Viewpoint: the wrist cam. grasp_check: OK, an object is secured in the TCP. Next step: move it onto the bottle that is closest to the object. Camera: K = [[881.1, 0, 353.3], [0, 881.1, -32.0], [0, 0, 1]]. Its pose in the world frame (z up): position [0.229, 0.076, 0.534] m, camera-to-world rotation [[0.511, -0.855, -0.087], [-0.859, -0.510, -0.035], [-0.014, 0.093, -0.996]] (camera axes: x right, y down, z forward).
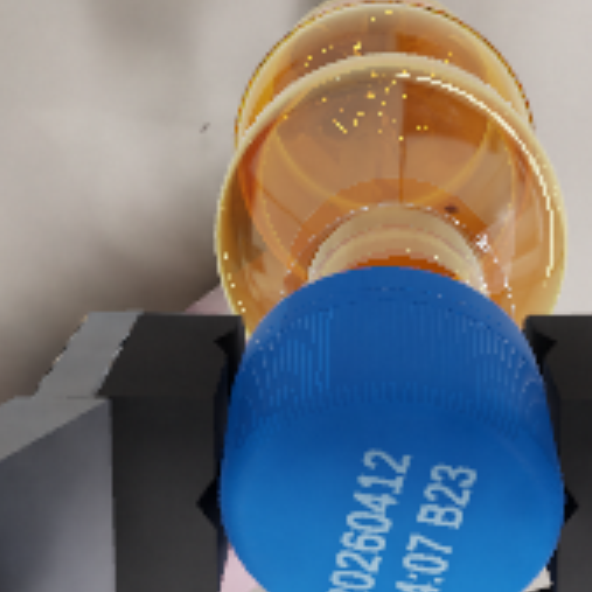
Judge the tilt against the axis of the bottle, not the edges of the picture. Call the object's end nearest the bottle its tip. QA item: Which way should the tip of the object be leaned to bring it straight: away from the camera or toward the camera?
The tip should be leaned 14° away from the camera.
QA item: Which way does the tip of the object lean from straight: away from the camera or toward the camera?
The tip leans 14° toward the camera.
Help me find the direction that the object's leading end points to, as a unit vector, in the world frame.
[0.21, 0.11, -0.97]
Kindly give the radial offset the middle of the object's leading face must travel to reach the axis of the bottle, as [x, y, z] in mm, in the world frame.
[-8.7, -7.5, 0.0]
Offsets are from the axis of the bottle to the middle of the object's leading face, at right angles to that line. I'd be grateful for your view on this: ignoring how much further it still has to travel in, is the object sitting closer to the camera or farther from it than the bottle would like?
closer
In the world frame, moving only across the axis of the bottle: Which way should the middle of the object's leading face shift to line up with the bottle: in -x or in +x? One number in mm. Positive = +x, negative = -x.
-8.7
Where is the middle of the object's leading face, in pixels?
(388, 387)
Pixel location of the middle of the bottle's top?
(397, 331)
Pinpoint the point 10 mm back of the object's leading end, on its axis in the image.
(389, 480)
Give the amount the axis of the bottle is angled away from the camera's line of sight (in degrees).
28
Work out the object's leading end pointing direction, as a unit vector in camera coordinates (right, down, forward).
[0.02, -0.32, 0.95]
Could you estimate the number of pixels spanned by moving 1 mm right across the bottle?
7.6
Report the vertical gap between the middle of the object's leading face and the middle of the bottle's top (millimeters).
32.0
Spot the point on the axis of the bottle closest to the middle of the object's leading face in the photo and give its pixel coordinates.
(408, 501)
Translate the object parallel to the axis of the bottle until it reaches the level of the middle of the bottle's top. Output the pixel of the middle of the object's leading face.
(382, 247)
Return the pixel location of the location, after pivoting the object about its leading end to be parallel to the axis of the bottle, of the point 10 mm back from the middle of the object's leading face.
(391, 455)
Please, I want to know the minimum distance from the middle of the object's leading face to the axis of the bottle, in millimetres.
11.5
